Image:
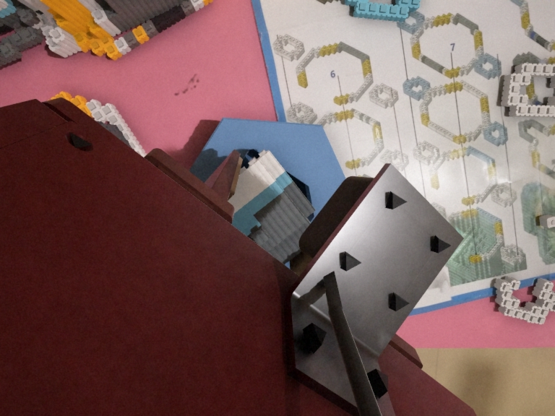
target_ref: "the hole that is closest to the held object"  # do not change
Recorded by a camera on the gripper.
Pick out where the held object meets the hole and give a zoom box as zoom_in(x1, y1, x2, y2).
zoom_in(150, 120, 370, 340)
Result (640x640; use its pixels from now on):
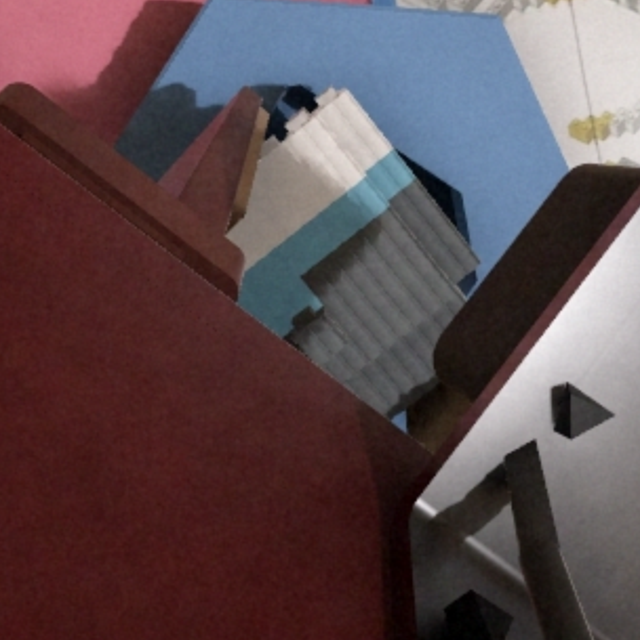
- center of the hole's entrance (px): (340, 249)
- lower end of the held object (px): (330, 261)
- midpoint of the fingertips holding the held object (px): (341, 257)
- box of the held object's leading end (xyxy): [180, 87, 465, 421]
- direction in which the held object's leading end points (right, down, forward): [-0.06, -0.19, 0.98]

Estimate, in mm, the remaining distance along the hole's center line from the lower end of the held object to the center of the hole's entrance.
Hard to tell when looking along the axis: roughly 0 to 16 mm. A side view would help.
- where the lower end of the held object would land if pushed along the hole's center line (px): (330, 252)
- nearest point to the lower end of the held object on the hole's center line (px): (341, 258)
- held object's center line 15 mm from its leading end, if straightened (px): (331, 277)

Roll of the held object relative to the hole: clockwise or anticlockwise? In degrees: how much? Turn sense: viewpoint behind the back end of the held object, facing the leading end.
clockwise, 18 degrees

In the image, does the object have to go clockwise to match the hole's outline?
No.

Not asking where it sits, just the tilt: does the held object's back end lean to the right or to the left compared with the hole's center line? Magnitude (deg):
right, 1 degree

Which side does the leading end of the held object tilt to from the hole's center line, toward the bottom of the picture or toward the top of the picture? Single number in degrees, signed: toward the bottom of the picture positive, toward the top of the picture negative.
-1

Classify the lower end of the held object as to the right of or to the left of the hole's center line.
left

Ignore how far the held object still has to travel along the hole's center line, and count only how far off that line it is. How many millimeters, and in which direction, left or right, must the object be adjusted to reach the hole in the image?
1.8 mm, right

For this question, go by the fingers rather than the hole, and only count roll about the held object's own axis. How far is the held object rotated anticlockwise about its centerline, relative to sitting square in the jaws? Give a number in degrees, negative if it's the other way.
-11
